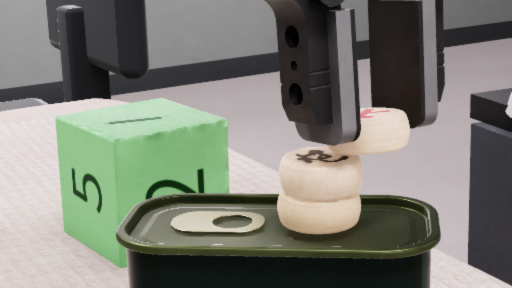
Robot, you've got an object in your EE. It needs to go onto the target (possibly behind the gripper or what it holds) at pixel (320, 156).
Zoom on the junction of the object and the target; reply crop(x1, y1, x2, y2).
crop(242, 0, 512, 270)
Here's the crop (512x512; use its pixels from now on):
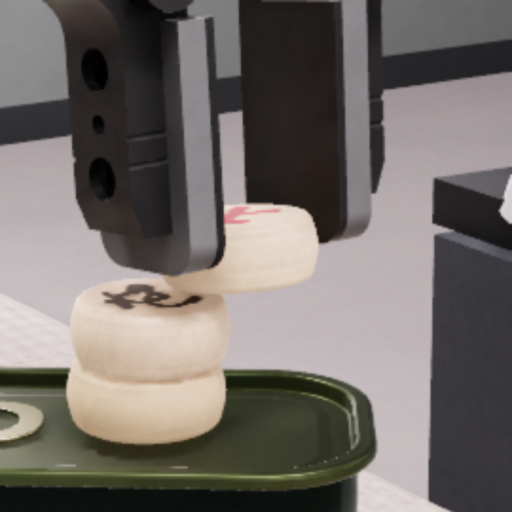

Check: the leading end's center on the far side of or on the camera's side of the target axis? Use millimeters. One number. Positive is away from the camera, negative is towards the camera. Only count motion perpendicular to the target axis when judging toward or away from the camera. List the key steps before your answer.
Leading end at (238, 279), target at (149, 296)
Gap along the axis ≈ 1.8 mm
Pushed straight on, it lands at (238, 290)
Its miss has a component of 4.9 px away from the camera
Scale that way ≈ 1.79 px/mm
Offset = 4.9 / 1.79 = 2.7 mm
So: 2.7

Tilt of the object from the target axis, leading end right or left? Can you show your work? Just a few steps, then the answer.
Leading end at (238, 279)
10 mm back along its center line: (235, 216)
If it were straight, that would be at (238, 217)
The difference has a component of 2.9 px left
At about 6.52 px/mm, that's 2.9 / 6.52 = 0.4 mm
Its back end leans asin(0.4 / 10) = 2° that way, so its leading end points right
So: Right

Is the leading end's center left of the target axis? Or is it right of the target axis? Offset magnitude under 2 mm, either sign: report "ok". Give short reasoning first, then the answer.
Leading end at (238, 279), target at (149, 296)
Gap along the axis ≈ 1.8 mm
Pushed straight on, it lands at (238, 290)
Its miss has a component of 89.1 px right
Scale that way ≈ 6.47 px/mm
Offset = 89.1 / 6.47 = 13.8 mm
So: Right

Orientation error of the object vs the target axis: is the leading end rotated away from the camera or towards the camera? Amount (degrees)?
4° towards

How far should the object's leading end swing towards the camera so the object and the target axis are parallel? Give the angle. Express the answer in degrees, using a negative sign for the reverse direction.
-4
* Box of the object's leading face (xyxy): [162, 264, 315, 295]
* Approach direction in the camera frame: [0.03, 0.96, 0.27]
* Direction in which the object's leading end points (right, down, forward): [0.07, 0.98, 0.19]
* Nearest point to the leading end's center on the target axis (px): (149, 285)
